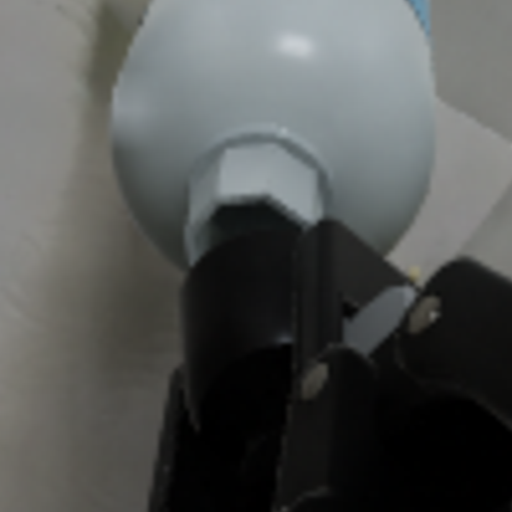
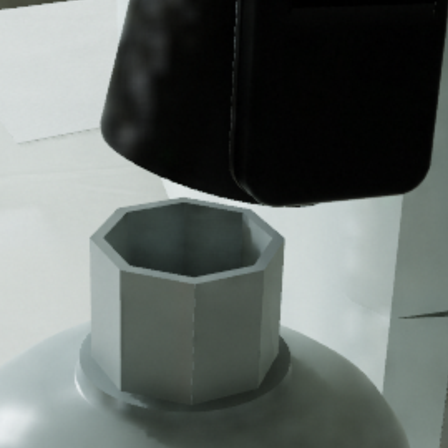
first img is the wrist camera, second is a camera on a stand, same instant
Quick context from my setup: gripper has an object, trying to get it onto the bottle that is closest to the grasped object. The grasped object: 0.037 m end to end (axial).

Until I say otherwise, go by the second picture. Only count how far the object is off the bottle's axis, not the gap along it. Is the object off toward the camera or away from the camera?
away from the camera

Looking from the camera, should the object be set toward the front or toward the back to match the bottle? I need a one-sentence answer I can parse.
It should be set toward the front.

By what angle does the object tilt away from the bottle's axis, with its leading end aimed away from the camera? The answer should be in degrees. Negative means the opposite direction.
-8

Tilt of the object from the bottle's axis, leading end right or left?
Left
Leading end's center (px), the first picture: (264, 295)
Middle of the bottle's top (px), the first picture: (251, 252)
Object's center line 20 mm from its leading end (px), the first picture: (282, 397)
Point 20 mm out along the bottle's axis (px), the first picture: (237, 330)
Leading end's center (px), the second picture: (216, 164)
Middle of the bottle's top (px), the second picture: (188, 237)
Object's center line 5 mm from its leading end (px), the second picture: (227, 123)
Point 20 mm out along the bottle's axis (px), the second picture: (192, 75)
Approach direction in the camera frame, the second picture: [-0.10, 0.87, 0.49]
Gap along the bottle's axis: 8.7 mm
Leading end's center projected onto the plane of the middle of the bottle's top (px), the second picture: (213, 231)
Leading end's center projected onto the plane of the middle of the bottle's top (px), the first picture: (269, 262)
